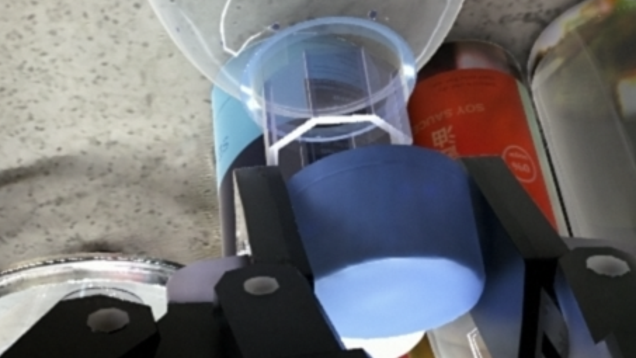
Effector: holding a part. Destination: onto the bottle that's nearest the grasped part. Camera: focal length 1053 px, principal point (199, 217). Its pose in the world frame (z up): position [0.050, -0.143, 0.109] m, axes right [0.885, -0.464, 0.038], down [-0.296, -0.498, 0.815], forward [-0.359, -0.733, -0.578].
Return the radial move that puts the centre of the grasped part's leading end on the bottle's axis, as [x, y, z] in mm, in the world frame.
[-4.2, 0.7, 0.0]
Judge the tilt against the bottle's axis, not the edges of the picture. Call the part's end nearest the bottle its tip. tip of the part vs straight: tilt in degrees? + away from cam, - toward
-5°
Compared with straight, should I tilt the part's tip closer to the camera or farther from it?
Farther from the camera.
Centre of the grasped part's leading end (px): (371, 197)
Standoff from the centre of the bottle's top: 8.3 mm
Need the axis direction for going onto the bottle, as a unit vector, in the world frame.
[0.00, 0.00, -1.00]
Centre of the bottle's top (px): (339, 162)
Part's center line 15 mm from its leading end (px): (384, 281)
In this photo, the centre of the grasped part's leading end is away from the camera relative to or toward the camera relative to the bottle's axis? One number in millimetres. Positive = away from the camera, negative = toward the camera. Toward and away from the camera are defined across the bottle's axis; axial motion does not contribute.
-0.5
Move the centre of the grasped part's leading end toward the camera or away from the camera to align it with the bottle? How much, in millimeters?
Away, 0.5 mm
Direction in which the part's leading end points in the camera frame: [-0.05, -0.86, 0.51]
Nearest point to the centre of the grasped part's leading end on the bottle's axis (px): (345, 202)
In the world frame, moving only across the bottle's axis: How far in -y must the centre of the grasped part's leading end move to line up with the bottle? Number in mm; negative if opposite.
-0.7
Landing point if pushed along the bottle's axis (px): (364, 156)
